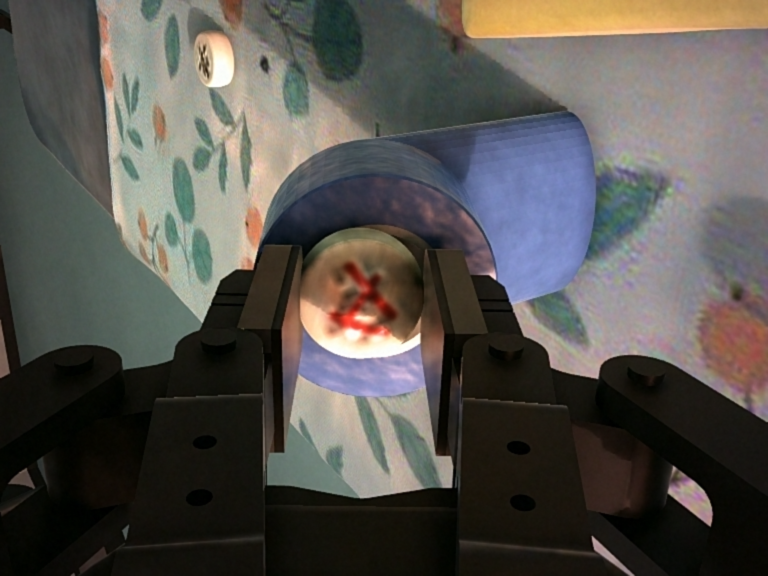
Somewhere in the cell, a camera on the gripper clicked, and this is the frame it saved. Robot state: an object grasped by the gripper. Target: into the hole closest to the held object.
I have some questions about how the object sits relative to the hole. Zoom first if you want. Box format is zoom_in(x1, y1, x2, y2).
zoom_in(210, 170, 520, 480)
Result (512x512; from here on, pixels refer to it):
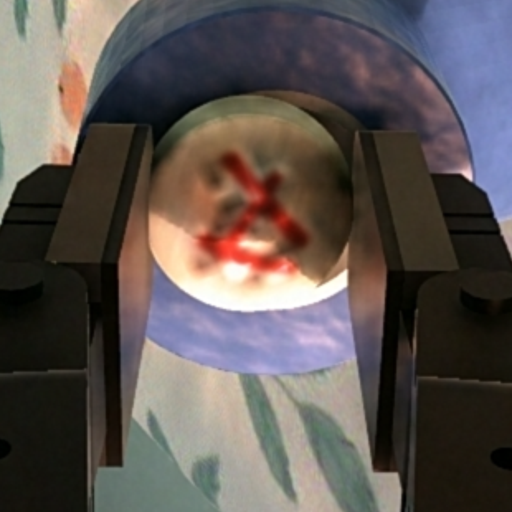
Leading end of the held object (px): (247, 189)
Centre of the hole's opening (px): (273, 203)
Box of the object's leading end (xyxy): [147, 92, 347, 282]
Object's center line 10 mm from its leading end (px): (247, 216)
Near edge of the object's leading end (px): (240, 92)
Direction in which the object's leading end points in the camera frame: [-0.03, -0.31, 0.95]
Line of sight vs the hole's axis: 25 degrees
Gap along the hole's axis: 3 mm
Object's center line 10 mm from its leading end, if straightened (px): (249, 226)
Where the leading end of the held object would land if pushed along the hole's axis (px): (247, 178)
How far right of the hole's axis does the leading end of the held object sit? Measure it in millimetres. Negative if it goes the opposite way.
-3
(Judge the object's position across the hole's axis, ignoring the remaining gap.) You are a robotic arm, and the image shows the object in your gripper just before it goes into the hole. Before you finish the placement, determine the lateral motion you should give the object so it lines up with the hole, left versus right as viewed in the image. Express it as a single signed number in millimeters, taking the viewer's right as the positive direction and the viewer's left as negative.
+3 mm
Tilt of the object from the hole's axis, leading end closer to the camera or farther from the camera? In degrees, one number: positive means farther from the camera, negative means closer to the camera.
7
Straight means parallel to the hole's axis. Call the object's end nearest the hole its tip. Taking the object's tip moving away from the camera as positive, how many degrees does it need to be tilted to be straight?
-7°
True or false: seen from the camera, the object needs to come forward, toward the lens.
False
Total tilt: 7 degrees
